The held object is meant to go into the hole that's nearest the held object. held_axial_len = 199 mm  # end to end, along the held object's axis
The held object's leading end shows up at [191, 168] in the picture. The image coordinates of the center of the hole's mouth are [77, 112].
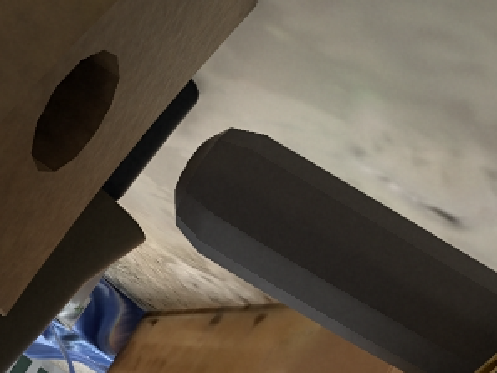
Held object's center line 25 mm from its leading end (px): [314, 240]
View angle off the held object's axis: 76.4°
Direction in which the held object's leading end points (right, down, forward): [-0.86, -0.50, -0.03]
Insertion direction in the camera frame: [-0.86, -0.52, -0.03]
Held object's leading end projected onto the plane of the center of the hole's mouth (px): [88, 103]
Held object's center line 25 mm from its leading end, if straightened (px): [312, 242]

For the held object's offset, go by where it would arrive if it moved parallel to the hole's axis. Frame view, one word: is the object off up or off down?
up

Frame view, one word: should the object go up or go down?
down

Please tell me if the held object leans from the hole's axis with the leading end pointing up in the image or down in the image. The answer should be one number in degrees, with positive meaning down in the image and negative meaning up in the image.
0.8

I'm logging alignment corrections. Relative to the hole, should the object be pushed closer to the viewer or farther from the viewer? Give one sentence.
It should be pushed closer to the viewer.

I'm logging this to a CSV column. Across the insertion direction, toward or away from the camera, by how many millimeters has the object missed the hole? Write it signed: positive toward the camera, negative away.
-2
